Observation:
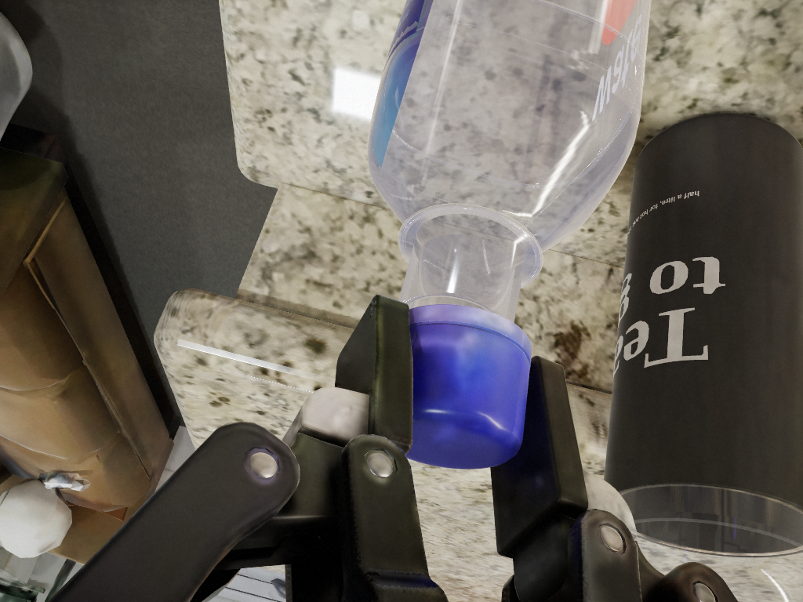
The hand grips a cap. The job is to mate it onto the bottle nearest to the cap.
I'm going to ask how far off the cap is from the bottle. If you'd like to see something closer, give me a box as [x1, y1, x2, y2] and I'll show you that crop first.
[320, 230, 580, 490]
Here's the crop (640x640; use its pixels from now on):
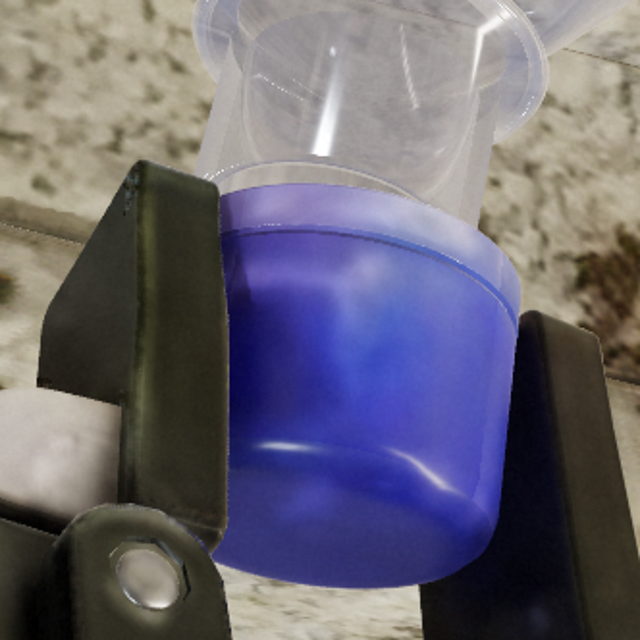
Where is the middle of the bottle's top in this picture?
(327,234)
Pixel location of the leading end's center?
(340,275)
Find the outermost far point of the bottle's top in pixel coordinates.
(314,300)
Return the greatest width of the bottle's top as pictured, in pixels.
292
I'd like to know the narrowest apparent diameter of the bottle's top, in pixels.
144
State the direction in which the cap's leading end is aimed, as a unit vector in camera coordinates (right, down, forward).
[0.16, -0.85, 0.51]
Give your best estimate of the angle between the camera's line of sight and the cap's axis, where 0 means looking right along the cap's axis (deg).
62
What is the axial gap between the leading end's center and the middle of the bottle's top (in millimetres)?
3.9
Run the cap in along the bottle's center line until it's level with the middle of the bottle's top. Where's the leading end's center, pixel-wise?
(349,236)
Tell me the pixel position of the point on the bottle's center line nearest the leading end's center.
(319,272)
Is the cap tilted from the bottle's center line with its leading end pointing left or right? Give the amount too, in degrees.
4° left
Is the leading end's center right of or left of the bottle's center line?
right
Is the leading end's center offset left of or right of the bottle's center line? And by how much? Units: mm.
1.8 mm right
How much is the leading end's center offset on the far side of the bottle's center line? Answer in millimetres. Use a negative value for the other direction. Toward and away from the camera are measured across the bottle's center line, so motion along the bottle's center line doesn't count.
-0.4
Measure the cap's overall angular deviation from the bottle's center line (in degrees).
4
